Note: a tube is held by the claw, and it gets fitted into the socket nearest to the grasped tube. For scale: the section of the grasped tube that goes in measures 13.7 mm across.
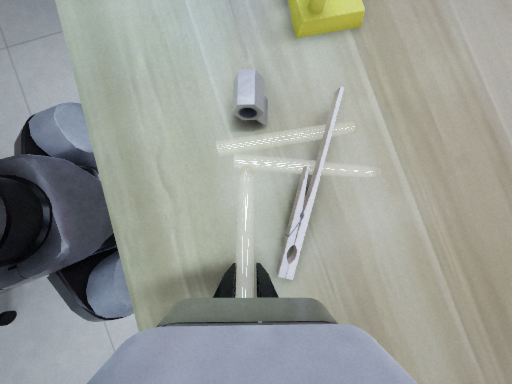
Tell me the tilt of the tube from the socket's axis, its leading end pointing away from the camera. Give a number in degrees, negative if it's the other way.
6

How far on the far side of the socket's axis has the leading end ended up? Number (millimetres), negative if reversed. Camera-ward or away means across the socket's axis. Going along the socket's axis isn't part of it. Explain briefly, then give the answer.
Leading end at [246, 165], socket at [247, 113]
Gap along the axis ≈ 48.3 mm
Pushed straight in, it lands at [248, 114]
Its miss has a component of 1.3 px farther from the camera
Scale that way ≈ 0.6 px/mm
Offset = 1.3 / 0.6 = 2.2 mm
Answer: 2.2
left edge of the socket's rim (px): [239, 112]
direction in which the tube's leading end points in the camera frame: [0.01, -0.98, 0.19]
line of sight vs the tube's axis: 70 deg
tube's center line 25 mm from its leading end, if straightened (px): [246, 193]
